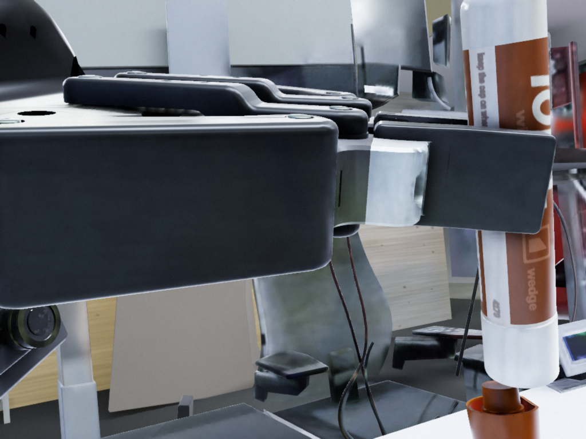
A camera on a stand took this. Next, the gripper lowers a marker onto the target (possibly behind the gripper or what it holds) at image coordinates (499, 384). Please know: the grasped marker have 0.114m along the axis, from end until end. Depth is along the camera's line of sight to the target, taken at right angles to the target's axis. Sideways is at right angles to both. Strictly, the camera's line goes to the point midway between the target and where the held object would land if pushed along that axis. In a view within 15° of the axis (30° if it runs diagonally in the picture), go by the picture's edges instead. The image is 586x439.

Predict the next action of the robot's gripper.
Tilt the marker's upper end 3° left and 19° farther from the camera, pivoting on its lower end. Move the marker 5.8 mm left and 4.0 mm farther from the camera. Then push it straight on.
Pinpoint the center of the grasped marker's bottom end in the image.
[521, 368]
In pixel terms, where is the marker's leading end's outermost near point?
[523, 389]
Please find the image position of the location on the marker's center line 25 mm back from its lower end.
[516, 280]
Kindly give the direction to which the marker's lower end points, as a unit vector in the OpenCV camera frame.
[0.16, 0.95, 0.27]
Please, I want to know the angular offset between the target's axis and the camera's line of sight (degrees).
75
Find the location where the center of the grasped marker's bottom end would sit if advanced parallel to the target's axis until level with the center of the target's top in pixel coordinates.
[523, 388]
